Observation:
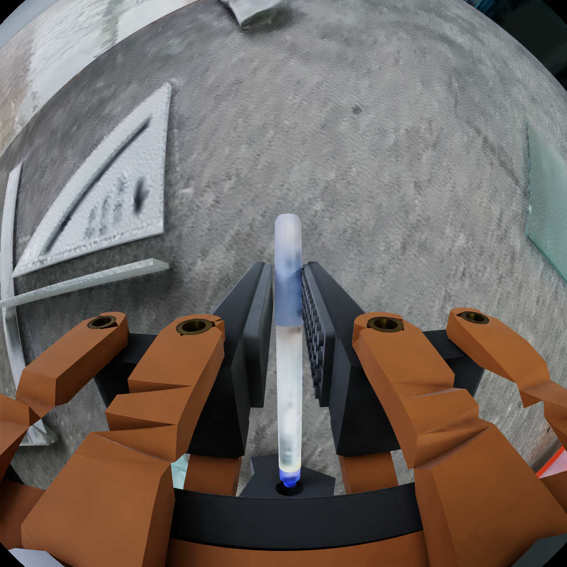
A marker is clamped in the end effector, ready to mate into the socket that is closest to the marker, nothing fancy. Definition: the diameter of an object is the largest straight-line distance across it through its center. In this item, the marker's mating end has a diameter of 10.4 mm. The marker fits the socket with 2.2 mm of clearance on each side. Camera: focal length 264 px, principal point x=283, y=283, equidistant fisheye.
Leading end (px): x=289, y=483
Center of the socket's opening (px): x=289, y=487
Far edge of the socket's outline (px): x=289, y=480
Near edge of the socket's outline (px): x=289, y=496
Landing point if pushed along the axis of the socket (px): x=290, y=485
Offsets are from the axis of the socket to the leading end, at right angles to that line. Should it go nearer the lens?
Yes
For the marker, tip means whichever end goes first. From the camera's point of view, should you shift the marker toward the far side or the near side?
The near side
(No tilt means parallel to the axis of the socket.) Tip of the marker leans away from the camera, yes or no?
Yes
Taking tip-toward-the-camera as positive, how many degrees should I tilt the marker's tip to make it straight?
9 degrees
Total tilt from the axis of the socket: 9°
